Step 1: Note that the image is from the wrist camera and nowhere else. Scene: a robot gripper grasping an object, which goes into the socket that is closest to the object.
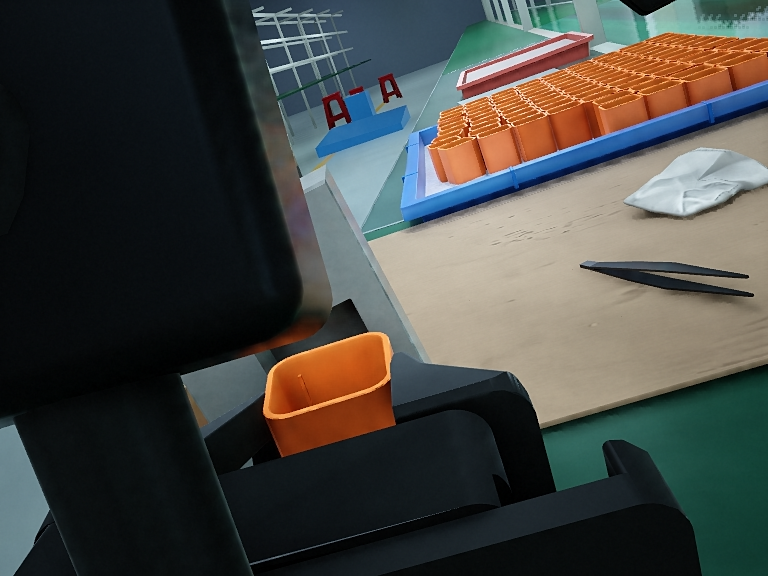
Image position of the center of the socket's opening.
(329,374)
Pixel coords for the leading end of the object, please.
(348,400)
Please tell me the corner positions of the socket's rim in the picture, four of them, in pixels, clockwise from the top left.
(251,348), (350,297), (406,399), (310,447)
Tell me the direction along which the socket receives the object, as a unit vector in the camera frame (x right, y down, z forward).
[-0.06, -0.26, 0.96]
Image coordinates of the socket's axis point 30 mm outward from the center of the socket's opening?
(329,416)
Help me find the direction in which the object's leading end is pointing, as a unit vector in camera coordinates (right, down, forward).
[-0.06, -0.34, 0.94]
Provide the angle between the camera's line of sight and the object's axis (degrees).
28 deg
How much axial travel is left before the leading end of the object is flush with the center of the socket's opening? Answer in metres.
0.0258 m
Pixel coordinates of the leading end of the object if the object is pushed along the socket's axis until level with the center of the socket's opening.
(346,365)
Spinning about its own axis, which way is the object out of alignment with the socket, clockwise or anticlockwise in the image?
It's out clockwise.
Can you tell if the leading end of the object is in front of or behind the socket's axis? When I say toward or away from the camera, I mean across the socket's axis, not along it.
in front
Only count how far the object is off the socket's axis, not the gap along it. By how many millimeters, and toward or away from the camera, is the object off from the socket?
2.6 mm toward the camera.
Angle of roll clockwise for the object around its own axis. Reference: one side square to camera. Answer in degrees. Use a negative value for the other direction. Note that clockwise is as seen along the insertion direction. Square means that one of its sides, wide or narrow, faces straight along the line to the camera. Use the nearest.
-16
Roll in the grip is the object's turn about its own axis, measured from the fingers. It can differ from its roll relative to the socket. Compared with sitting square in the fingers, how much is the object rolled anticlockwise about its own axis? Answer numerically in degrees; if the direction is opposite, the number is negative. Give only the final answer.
1
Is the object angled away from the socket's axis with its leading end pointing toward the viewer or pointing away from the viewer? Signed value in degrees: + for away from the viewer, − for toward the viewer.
-5
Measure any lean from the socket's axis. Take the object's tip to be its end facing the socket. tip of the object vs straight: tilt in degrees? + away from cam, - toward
-5°
